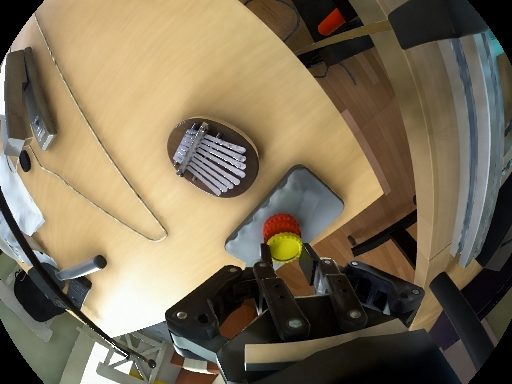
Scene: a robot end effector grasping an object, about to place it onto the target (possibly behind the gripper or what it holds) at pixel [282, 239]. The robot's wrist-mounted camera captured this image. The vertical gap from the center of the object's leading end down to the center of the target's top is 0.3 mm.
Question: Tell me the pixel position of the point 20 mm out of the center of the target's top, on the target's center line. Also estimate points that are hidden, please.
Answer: (286, 256)
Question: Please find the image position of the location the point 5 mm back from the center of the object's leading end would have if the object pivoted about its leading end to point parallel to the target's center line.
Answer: (284, 250)
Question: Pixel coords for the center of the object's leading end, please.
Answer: (284, 246)
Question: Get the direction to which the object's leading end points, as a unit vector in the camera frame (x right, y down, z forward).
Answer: [-0.02, -0.45, 0.89]
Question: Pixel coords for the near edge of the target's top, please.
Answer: (279, 224)
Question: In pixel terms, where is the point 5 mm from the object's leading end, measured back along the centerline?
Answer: (284, 250)
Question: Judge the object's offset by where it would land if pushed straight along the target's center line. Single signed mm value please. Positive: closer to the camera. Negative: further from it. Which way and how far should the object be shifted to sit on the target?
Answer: 7.9
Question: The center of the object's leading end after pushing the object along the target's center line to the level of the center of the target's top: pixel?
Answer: (284, 245)
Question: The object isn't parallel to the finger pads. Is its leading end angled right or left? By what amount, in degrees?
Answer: Hard to tell from this view: somewhere between 11° left and 24° right. A closer look or another angle would help.
